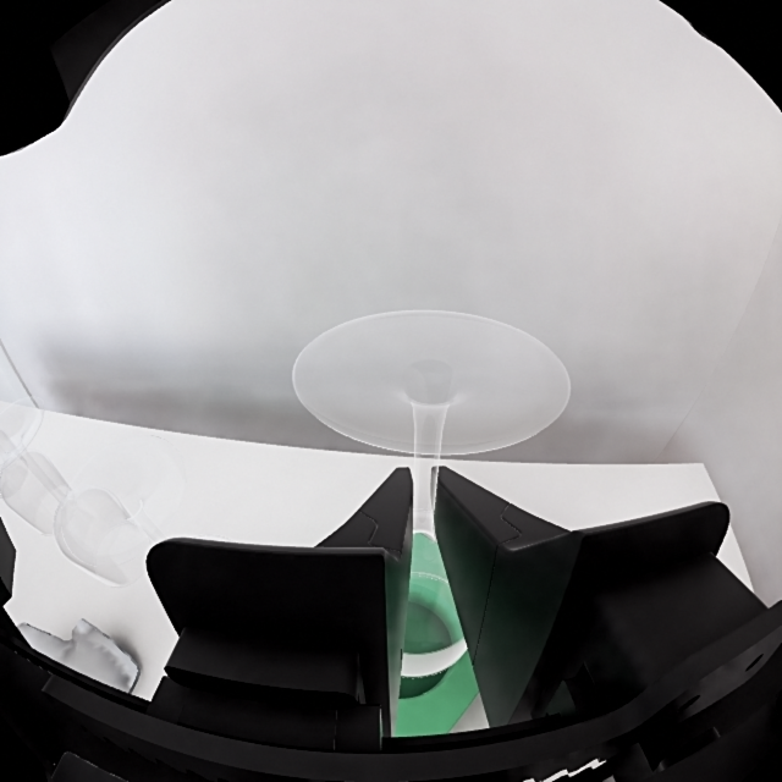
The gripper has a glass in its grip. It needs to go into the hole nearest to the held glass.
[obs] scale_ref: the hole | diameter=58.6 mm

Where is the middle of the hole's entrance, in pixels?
[399, 638]
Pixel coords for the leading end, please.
[413, 623]
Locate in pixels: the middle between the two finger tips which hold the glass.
[417, 483]
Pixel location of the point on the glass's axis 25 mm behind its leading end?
[415, 601]
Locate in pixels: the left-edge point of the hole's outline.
[335, 637]
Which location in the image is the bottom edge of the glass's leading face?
[414, 678]
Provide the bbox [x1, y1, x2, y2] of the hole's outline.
[336, 582, 463, 698]
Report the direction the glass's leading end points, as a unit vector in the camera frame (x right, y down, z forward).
[0.00, 0.84, 0.54]
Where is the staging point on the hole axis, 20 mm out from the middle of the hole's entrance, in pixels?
[400, 631]
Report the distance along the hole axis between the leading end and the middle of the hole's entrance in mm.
Hard to tell when looking along the axis: roughly 1 to 20 mm. A side view would settle it.
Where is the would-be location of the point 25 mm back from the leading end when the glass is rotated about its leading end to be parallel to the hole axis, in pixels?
[416, 610]
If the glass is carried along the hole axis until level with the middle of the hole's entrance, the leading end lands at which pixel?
[412, 625]
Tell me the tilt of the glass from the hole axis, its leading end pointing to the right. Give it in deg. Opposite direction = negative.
0.5
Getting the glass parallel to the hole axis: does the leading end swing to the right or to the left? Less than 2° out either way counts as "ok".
ok
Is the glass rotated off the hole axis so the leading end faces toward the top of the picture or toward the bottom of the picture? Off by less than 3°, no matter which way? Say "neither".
Down
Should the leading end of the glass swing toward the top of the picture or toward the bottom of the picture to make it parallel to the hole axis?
Up
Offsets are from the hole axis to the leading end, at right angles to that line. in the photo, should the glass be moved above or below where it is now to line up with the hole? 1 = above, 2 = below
2
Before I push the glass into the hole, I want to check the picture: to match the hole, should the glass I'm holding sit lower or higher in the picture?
lower
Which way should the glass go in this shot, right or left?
It should go left.
